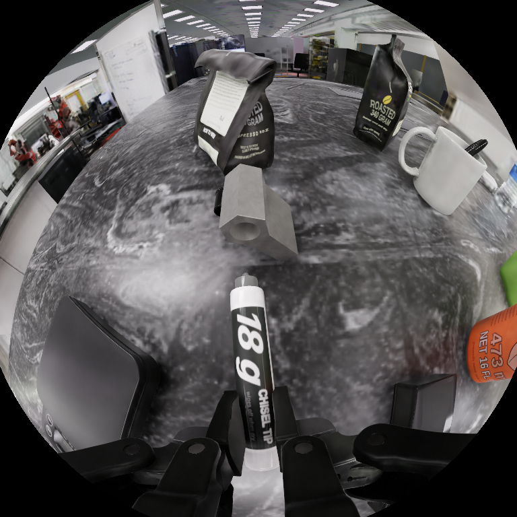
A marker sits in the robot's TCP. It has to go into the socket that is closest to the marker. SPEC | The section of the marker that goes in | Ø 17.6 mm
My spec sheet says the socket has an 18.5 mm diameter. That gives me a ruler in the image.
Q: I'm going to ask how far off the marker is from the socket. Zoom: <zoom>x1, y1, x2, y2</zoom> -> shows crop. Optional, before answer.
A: <zoom>150, 170, 360, 380</zoom>
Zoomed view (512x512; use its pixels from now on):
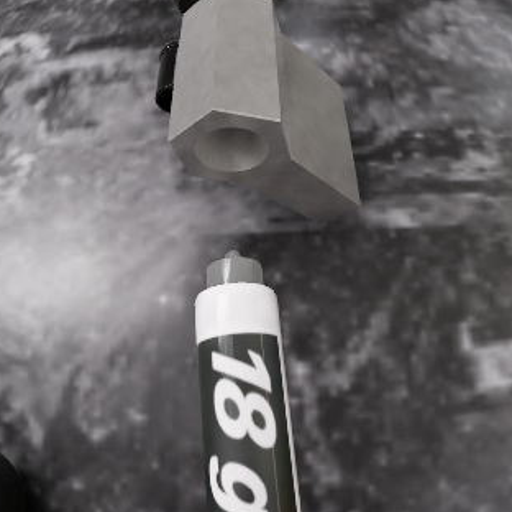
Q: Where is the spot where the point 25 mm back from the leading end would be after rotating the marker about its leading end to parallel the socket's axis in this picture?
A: (233, 361)
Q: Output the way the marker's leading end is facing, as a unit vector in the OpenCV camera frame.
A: [-0.10, -0.86, 0.51]
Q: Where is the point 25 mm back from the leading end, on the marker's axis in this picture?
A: (240, 360)
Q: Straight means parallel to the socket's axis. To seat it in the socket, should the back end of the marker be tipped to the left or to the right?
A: left
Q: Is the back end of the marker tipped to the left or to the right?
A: right
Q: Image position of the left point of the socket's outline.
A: (194, 151)
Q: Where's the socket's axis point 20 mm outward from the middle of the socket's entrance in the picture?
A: (231, 221)
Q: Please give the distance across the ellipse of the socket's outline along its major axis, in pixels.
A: 74
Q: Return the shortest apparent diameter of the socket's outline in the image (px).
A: 44
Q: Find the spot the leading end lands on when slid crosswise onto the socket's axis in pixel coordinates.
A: (231, 247)
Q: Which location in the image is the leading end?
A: (232, 251)
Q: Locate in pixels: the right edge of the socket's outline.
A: (268, 151)
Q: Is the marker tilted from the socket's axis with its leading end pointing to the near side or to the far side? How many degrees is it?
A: 2 degrees to the far side
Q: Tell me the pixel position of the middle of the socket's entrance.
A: (231, 150)
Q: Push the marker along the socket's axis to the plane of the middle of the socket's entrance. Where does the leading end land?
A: (232, 155)
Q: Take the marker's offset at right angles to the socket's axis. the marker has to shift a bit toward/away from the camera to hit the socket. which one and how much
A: toward, 1.8 mm
